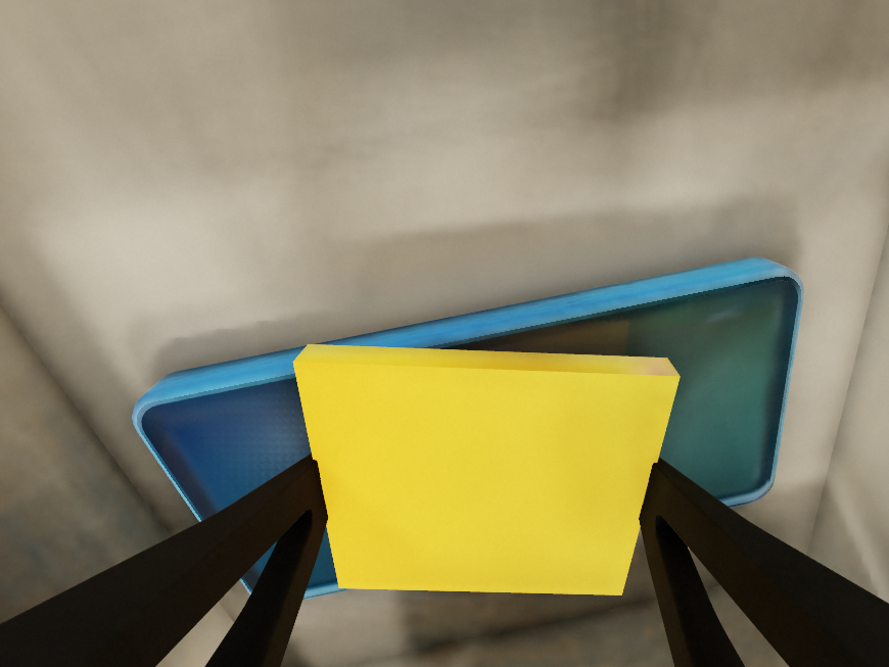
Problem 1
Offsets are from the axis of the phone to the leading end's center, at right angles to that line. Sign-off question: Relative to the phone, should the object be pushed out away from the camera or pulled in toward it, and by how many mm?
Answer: Out away from the camera, 2 mm
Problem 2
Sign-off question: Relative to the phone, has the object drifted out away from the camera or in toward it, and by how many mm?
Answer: In toward the camera, 2 mm
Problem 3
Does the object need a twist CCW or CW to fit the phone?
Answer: It needs an 11.5° twist CCW.
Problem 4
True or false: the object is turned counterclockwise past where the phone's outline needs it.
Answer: False
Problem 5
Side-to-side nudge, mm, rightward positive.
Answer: 5 mm
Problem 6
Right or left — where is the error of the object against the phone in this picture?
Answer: Left
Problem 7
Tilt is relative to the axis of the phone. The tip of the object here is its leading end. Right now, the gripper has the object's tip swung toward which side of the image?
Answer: Right
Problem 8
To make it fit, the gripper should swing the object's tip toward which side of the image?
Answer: Left
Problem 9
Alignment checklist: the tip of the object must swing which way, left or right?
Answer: left
